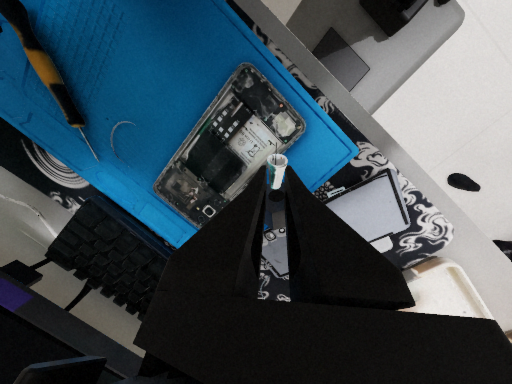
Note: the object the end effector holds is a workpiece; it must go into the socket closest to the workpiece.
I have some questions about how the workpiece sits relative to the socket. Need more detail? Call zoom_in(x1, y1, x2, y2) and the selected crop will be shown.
zoom_in(200, 130, 330, 260)
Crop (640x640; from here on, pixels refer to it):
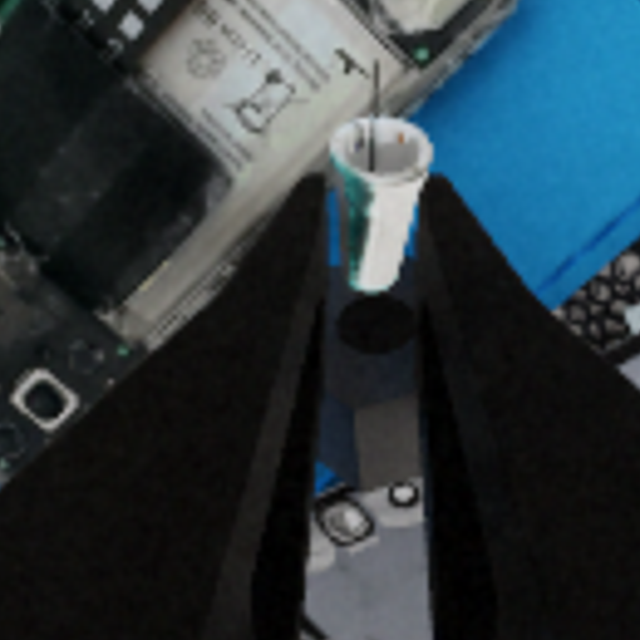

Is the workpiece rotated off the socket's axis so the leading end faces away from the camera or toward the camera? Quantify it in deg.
Away, 1°

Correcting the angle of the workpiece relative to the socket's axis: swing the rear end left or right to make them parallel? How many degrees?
Left, 5°

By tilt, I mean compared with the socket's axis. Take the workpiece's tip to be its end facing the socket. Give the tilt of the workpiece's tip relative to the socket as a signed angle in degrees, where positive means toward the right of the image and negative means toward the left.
-5°

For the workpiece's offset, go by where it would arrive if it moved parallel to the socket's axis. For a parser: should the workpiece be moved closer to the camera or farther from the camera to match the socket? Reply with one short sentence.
It should be moved farther from the camera.

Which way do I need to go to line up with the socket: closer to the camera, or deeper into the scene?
Deeper into the scene.
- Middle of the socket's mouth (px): (376, 323)
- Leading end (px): (369, 274)
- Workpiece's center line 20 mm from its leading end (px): (378, 159)
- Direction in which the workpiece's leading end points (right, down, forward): [0.03, 0.64, 0.76]
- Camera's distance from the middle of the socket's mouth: 12.9 cm
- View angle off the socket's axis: 40°
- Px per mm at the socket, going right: 6.4
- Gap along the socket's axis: 17.7 mm
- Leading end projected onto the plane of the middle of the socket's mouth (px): (374, 353)
